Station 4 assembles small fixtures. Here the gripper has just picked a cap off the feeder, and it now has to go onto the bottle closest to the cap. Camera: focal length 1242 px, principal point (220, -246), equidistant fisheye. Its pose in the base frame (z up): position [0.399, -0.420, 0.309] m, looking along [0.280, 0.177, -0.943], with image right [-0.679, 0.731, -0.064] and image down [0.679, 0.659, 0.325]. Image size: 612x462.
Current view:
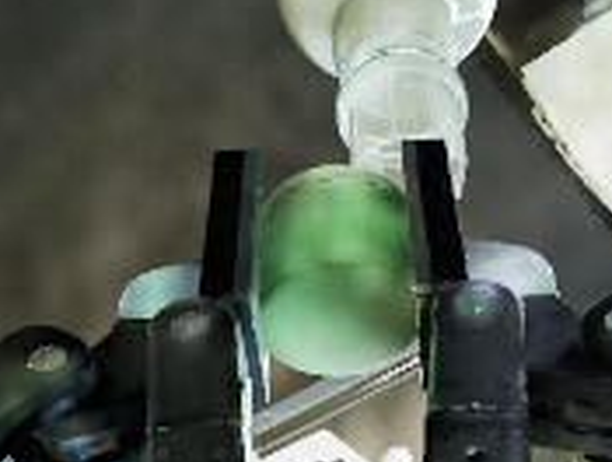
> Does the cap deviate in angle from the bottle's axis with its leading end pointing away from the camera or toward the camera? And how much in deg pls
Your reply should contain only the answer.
0°
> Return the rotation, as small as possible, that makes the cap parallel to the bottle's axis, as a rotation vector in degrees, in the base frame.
[0, 0, 0]
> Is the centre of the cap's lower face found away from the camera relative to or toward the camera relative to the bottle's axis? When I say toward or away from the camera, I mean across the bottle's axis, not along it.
Toward
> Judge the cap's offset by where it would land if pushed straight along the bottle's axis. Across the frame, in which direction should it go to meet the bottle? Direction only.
right
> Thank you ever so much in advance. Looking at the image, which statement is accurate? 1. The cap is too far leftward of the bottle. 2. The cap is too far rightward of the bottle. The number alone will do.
1
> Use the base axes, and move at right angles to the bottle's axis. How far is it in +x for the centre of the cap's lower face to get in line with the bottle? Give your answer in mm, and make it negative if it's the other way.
-7
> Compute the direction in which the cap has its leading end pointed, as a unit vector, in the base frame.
[0.00, 0.00, -1.00]
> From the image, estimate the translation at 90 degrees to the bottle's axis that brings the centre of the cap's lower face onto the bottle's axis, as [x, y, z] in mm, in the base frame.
[-6.8, 11.2, 0.0]
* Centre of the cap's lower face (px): (336, 224)
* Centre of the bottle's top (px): (408, 177)
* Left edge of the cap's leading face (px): (258, 229)
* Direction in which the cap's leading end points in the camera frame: [0.06, -0.33, 0.94]
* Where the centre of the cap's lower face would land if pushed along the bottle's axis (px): (335, 164)
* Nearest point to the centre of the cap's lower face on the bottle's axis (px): (414, 237)
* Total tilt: 0°
